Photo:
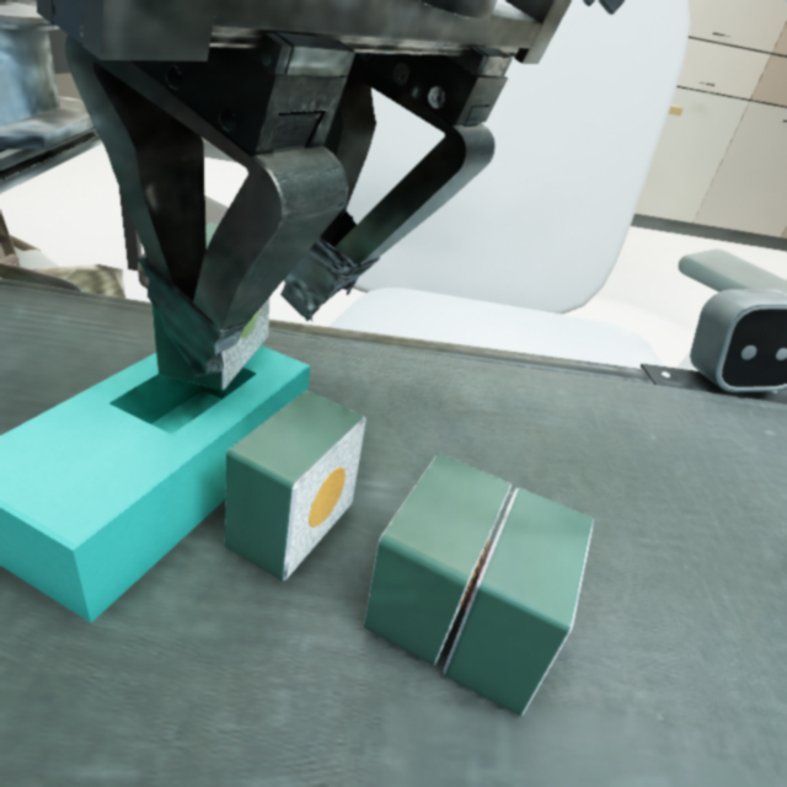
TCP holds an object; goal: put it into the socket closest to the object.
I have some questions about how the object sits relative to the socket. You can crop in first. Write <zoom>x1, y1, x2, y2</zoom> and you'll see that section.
<zoom>0, 160, 360, 520</zoom>
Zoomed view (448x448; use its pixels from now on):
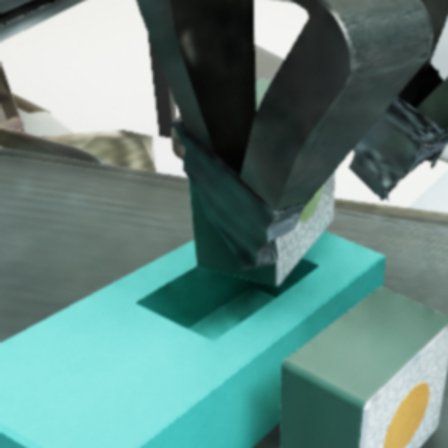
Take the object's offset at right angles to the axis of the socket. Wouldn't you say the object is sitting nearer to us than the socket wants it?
No
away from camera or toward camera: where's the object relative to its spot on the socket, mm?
away from camera, 10.8 mm
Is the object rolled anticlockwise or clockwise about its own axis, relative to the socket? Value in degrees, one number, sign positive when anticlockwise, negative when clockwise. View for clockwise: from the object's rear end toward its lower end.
15
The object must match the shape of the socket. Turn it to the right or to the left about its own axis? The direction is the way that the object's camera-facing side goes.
left
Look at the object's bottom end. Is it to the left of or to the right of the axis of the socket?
right
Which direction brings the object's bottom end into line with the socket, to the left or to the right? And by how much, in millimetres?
left, 9.3 mm
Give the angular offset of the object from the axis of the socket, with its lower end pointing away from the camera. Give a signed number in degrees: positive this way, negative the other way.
0
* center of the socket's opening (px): [233, 283]
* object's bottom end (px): [270, 242]
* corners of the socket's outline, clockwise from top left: [133, 302], [249, 235], [321, 266], [214, 341]
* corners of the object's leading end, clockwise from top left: [195, 268], [264, 203], [334, 220], [277, 289]
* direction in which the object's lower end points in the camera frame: [-0.17, 0.81, 0.56]
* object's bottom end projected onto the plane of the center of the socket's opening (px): [270, 258]
